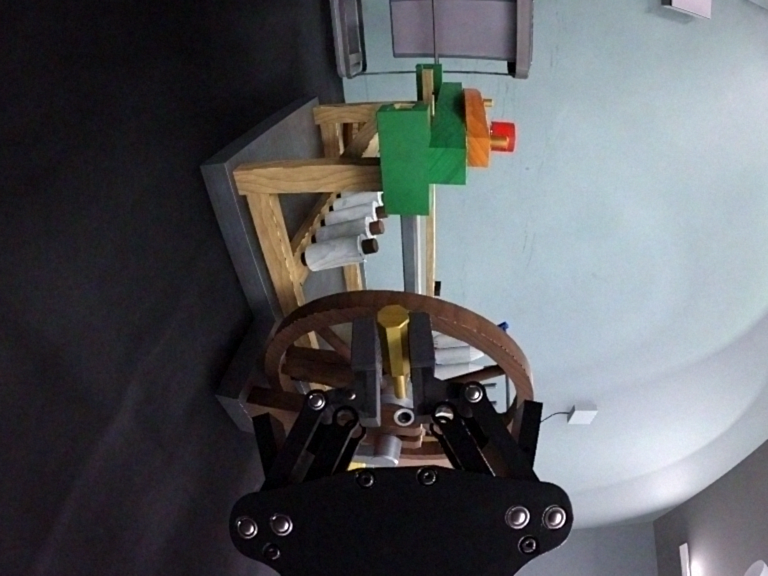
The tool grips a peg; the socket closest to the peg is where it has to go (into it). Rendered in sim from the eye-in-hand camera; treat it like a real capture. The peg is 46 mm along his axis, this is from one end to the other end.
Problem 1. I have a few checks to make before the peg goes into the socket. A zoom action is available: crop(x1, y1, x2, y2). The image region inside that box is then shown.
crop(340, 340, 450, 450)
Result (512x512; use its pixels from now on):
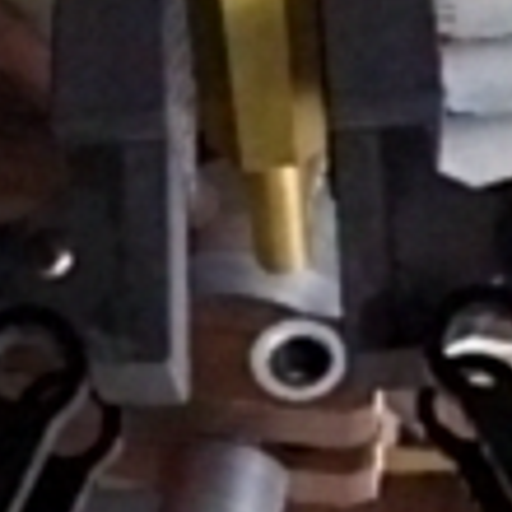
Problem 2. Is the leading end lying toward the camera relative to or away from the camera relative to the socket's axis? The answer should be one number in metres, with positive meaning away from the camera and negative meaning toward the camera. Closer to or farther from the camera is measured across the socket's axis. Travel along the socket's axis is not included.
-0.002
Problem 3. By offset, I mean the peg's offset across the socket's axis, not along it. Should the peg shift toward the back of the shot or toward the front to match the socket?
Toward the back
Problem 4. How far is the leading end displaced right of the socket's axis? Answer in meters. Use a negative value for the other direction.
0.000
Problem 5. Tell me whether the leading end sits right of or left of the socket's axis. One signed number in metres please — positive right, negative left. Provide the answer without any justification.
0.000
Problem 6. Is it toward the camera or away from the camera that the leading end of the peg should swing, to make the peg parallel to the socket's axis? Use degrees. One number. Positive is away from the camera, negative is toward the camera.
-1
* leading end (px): (283, 256)
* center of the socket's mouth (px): (298, 359)
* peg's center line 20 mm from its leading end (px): (269, 120)
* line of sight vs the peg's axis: 33 degrees
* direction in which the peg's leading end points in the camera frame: [0.09, 0.75, 0.65]
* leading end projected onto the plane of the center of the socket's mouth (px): (298, 380)
